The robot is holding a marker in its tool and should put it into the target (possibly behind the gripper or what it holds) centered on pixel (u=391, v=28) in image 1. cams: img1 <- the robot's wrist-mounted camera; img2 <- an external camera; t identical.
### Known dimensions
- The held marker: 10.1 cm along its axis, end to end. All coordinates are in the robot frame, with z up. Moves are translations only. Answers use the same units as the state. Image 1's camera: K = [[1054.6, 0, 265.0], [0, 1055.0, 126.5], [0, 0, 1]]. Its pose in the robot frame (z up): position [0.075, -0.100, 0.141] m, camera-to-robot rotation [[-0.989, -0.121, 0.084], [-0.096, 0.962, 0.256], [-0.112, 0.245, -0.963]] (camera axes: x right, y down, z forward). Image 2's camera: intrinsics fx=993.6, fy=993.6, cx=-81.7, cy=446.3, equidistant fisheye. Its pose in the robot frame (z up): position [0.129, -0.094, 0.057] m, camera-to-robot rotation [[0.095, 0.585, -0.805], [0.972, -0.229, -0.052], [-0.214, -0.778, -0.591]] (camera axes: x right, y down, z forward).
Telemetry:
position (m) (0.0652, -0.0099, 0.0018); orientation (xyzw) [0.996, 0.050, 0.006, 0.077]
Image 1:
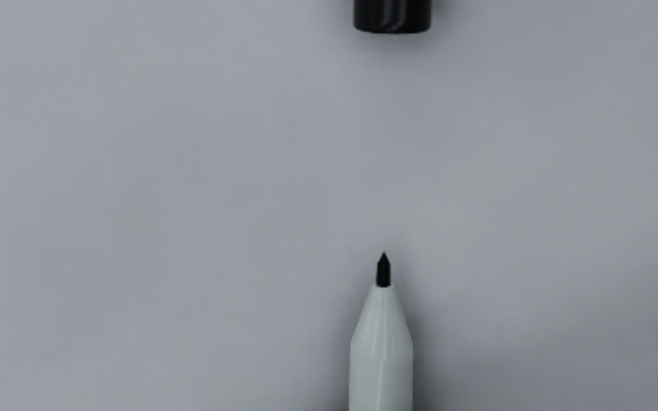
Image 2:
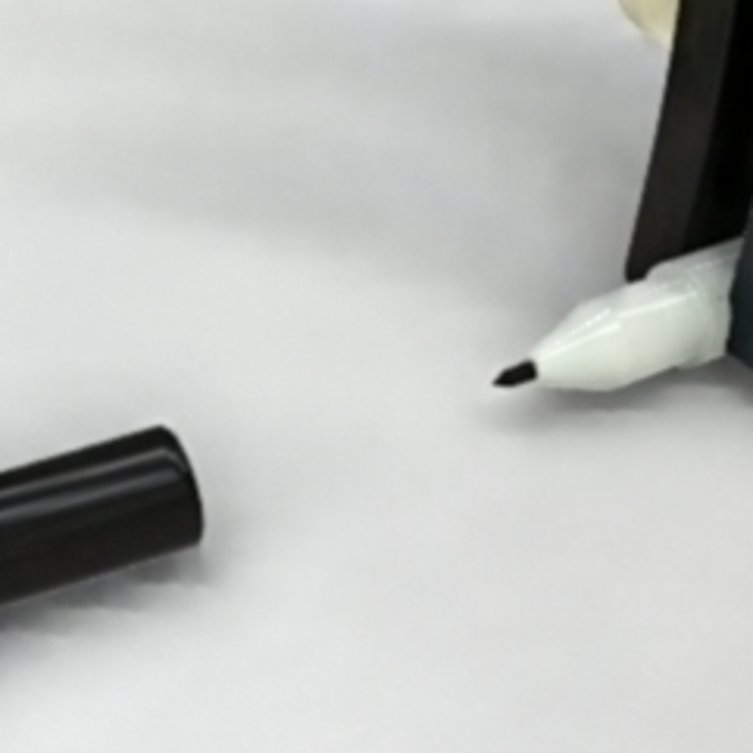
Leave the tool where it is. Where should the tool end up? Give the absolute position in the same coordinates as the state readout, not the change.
(0.0652, -0.0099, 0.0018)
